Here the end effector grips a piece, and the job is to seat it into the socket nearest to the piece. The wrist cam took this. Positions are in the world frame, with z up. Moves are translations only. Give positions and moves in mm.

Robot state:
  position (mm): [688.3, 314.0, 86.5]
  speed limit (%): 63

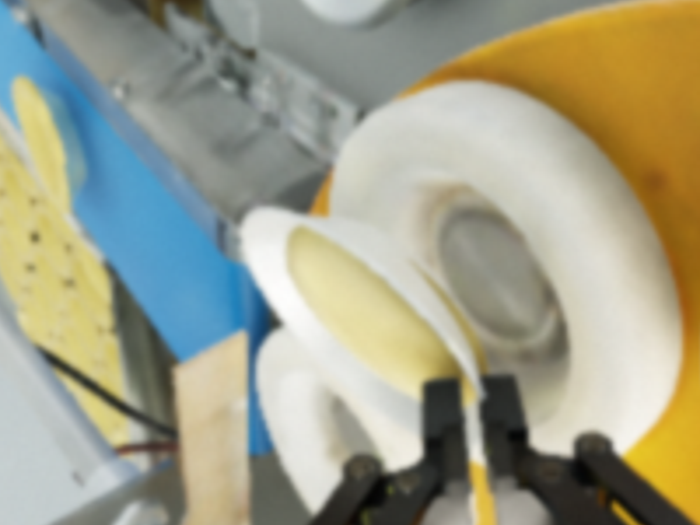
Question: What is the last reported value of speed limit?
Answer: 63%
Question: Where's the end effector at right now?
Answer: [688.3, 314.0, 86.5]
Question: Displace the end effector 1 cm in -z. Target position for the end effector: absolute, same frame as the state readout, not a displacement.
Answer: [688.3, 314.0, 76.5]
